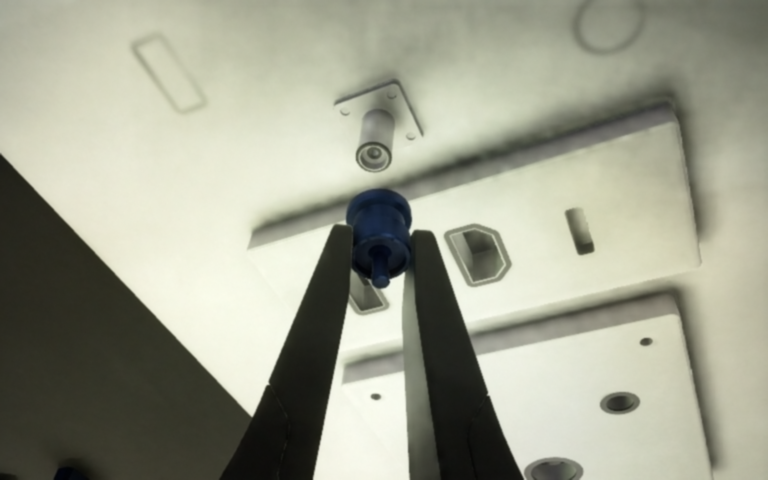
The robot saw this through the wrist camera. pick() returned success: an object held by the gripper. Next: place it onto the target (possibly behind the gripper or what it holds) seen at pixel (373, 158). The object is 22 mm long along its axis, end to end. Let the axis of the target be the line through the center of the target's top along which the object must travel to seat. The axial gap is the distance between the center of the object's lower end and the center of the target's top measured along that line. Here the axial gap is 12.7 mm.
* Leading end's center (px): (378,213)
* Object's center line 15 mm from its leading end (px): (380,259)
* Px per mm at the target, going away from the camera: 3.6
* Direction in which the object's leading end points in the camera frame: [-0.02, -0.66, 0.75]
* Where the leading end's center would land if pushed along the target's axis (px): (382,179)
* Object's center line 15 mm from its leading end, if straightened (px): (373,259)

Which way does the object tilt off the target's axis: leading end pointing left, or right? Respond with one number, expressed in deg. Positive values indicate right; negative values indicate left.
-5

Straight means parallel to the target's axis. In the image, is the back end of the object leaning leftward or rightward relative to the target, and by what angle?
Rightward, 5°

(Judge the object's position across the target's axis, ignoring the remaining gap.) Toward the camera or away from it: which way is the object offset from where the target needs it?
Away
